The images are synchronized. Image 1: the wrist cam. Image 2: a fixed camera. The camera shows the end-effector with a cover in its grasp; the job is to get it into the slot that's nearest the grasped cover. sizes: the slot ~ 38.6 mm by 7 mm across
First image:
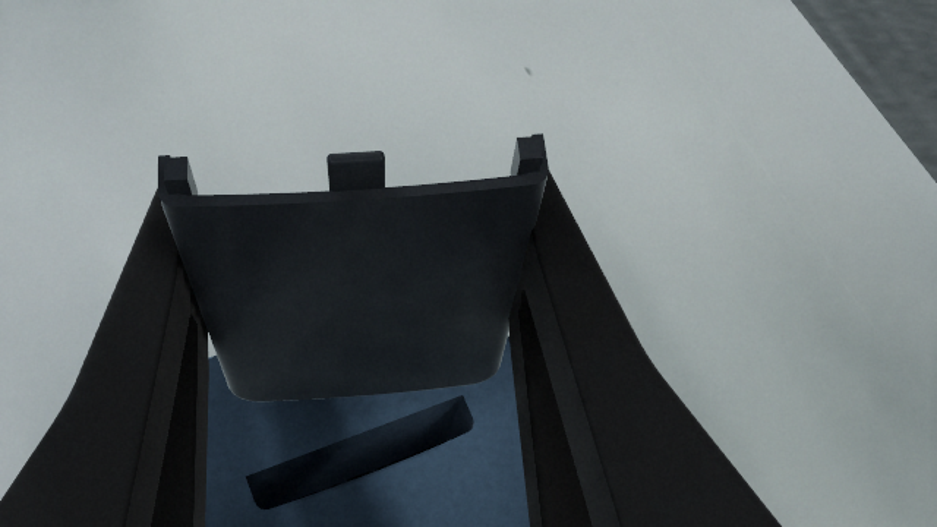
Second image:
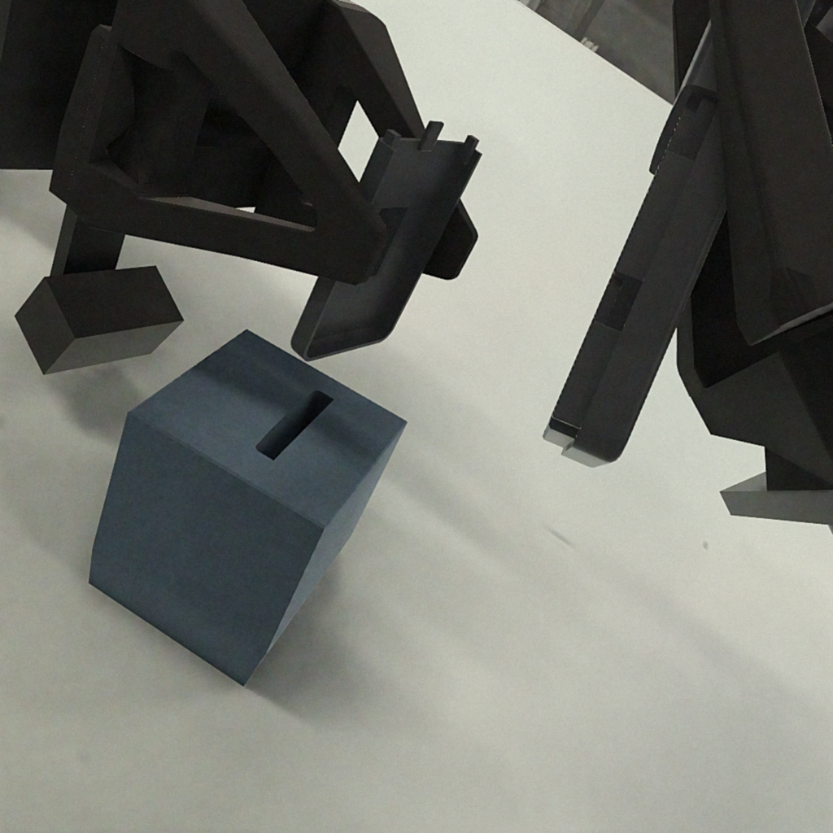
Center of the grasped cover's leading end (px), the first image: [366, 378]
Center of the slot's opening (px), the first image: [364, 453]
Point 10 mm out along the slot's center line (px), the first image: [367, 435]
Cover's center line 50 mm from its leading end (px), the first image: [357, 209]
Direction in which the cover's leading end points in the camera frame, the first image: [-0.06, 0.44, 0.90]
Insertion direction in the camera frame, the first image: [-0.12, 0.43, 0.90]
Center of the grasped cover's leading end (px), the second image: [338, 344]
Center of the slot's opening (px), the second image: [295, 421]
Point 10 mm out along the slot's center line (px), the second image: [306, 394]
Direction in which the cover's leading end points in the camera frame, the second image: [-0.42, 0.75, 0.50]
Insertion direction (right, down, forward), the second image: [-0.38, 0.75, 0.54]
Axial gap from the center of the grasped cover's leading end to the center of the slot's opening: 29.2 mm
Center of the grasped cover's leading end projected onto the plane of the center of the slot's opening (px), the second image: [304, 427]
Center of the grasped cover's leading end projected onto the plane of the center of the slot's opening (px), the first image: [359, 437]
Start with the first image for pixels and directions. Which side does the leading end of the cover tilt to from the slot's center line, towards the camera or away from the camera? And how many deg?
0 degrees
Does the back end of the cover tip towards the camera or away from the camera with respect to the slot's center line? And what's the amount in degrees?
0 degrees
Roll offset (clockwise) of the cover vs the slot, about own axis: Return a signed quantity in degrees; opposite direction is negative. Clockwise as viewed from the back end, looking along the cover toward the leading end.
+17
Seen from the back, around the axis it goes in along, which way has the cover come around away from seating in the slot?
Clockwise
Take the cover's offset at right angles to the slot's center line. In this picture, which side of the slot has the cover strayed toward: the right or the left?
It has strayed toward the left.
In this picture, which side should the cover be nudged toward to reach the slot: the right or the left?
It should be nudged toward the right.
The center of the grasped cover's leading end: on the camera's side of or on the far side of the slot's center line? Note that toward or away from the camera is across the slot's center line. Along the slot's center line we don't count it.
Far side
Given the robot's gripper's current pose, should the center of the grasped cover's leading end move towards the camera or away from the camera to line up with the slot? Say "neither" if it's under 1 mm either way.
Towards
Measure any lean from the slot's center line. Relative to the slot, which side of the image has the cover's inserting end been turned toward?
Right
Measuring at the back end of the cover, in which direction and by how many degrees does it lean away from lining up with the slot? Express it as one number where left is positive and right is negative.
+3°
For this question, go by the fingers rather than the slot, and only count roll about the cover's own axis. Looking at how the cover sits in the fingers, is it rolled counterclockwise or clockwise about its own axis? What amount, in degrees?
Counterclockwise, 1 degree
